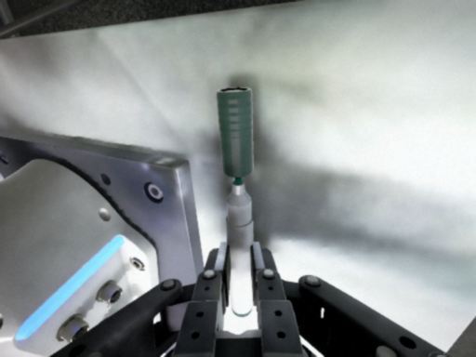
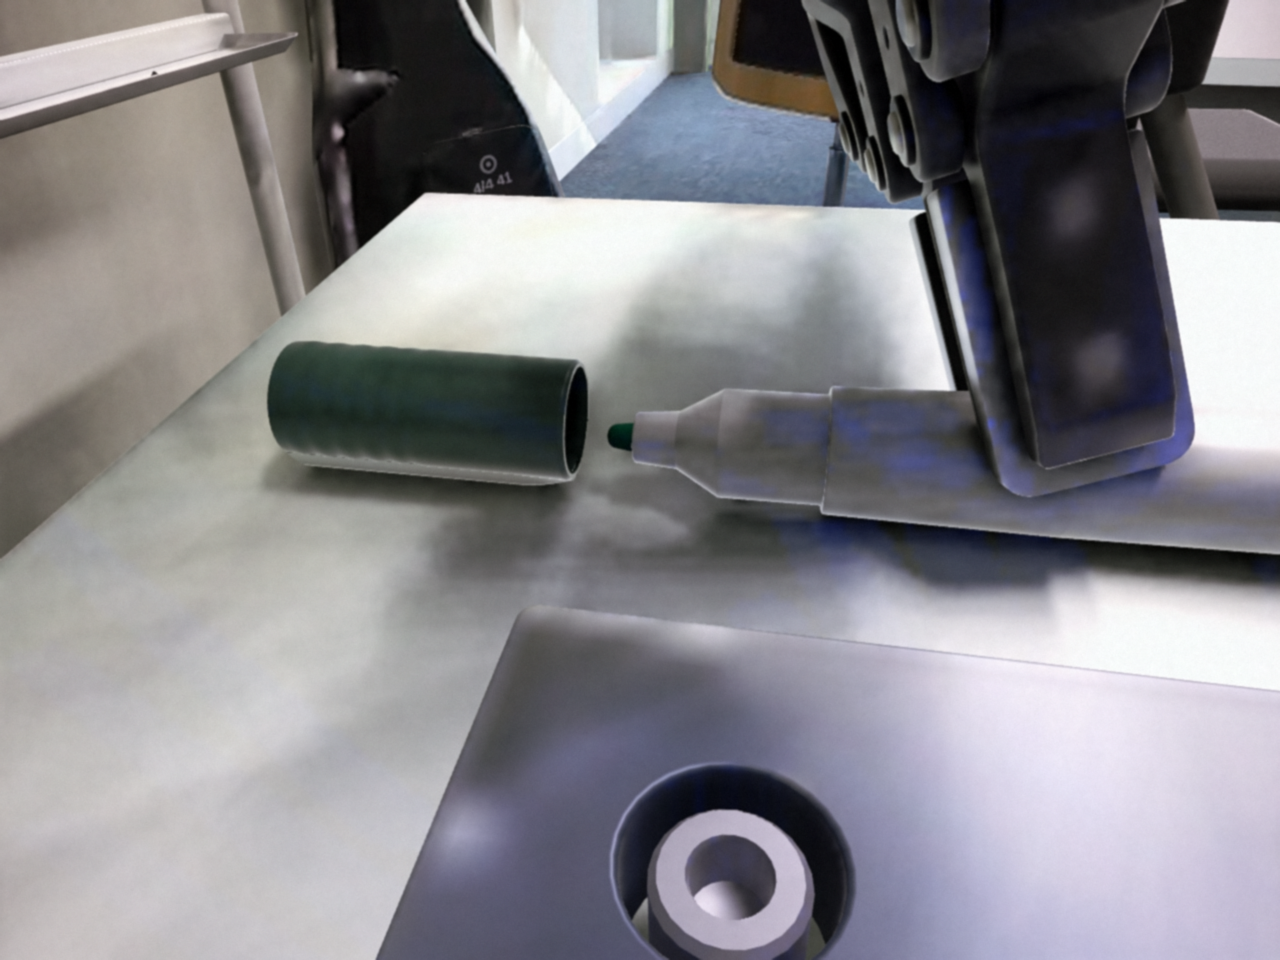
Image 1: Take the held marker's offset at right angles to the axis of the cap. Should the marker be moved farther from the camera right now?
No

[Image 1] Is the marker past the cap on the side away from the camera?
Yes

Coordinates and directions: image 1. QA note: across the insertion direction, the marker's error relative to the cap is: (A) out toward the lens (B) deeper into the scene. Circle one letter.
B
